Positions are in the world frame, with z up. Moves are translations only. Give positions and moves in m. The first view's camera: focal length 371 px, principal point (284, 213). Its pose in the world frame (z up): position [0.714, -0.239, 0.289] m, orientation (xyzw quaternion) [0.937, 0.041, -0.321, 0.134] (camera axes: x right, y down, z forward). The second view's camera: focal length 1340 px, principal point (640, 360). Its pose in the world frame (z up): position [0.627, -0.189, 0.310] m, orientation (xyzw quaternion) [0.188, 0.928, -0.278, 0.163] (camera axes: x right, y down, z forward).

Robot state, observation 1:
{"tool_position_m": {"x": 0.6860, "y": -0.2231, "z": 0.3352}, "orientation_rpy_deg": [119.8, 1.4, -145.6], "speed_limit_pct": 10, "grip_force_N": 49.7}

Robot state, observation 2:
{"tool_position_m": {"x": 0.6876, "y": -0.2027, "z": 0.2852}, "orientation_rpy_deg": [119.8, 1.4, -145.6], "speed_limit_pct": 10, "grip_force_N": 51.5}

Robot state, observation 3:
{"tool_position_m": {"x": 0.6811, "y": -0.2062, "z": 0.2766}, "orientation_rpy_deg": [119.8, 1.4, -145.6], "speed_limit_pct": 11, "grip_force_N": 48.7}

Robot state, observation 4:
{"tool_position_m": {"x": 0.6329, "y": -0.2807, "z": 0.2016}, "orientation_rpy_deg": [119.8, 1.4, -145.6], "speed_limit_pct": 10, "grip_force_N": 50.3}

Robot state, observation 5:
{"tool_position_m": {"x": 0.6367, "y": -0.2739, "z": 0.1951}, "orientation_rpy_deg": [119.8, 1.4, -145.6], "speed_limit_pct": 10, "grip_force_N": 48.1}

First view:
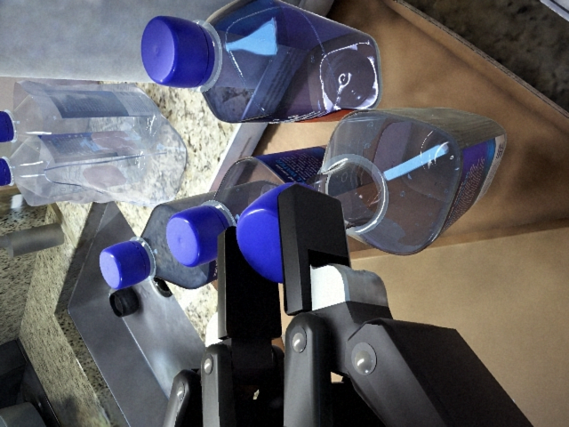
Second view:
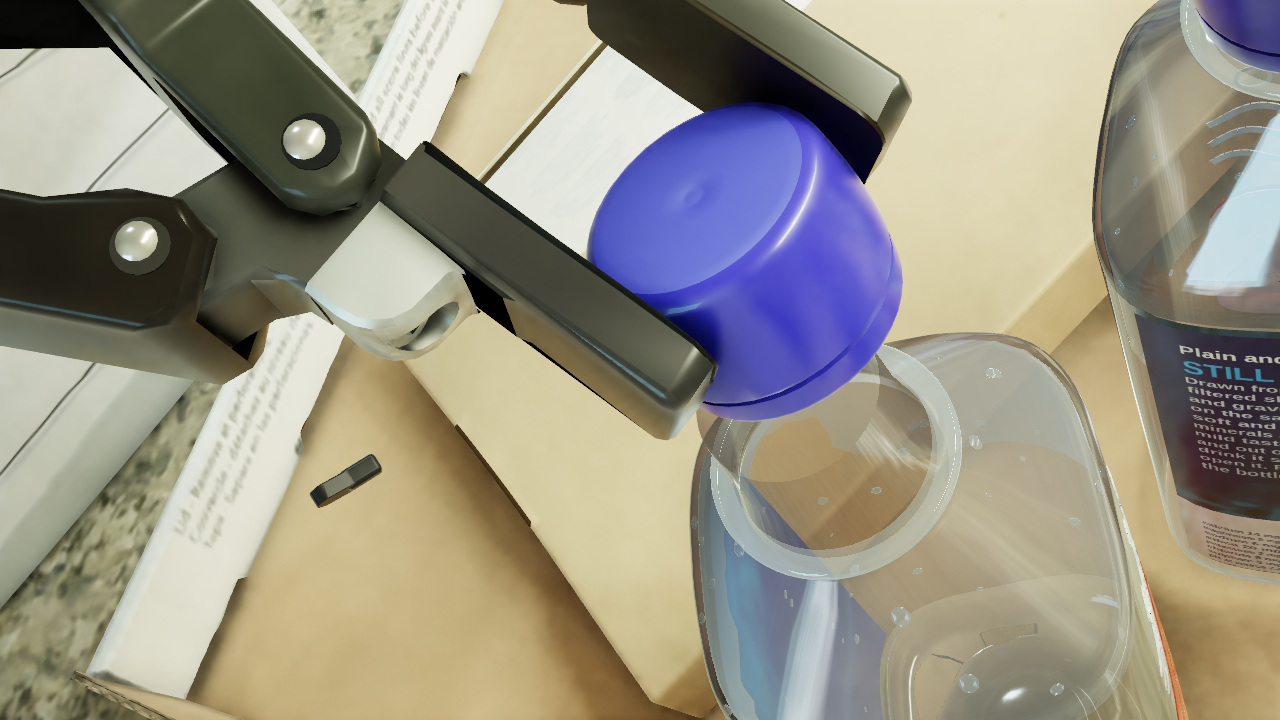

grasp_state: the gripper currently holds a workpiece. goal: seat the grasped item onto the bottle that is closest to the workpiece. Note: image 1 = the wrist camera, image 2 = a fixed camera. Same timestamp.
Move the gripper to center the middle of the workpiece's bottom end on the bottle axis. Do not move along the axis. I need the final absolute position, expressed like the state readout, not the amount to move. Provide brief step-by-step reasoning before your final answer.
Now at {"x": 0.6367, "y": -0.2739, "z": 0.1951}
Move by {"x": 0.0045, "y": 0.0044, "z": 0.0000}
x: 0.6367 + 0.0045 = 0.6412
y: -0.2739 + 0.0044 = -0.2695
z: 0.1951 + 0.0000 = 0.1951
So: {"x": 0.6412, "y": -0.2695, "z": 0.1951}
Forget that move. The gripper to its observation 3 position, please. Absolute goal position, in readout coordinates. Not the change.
{"x": 0.6811, "y": -0.2062, "z": 0.2766}
